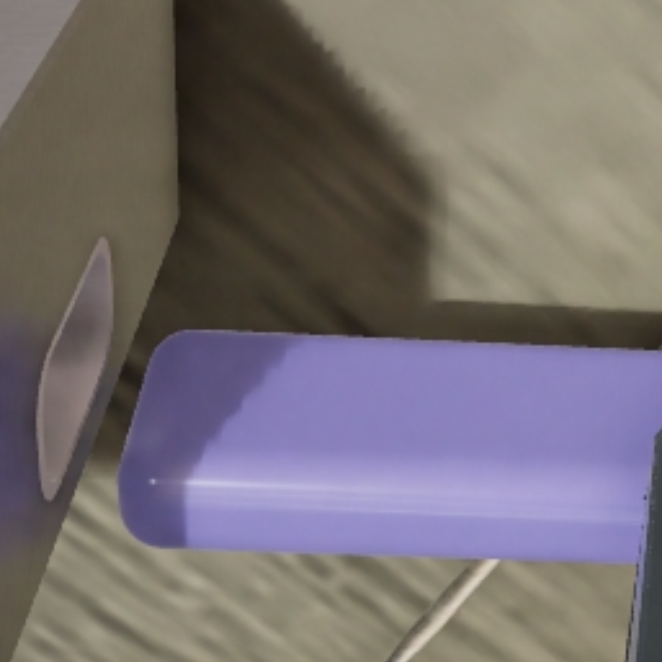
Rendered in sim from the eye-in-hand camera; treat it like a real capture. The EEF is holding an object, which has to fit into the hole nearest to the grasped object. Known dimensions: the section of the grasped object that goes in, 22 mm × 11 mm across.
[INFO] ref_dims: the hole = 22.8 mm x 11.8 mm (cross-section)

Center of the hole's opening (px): [78, 362]
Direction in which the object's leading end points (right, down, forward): [-0.99, -0.06, -0.11]
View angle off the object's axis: 80°
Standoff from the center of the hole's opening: 3 mm
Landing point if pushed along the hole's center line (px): [103, 431]
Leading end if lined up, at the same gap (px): [111, 363]
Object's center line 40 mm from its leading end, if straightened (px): [574, 451]

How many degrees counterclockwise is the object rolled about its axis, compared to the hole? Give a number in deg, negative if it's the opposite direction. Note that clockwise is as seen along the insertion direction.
7

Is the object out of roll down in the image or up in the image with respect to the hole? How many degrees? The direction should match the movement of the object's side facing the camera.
Down, 7°

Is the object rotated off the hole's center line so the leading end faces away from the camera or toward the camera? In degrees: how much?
0°

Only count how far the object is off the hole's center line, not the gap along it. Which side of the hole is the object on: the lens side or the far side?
the far side

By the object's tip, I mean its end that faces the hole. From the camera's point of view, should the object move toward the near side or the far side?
Toward the near side.
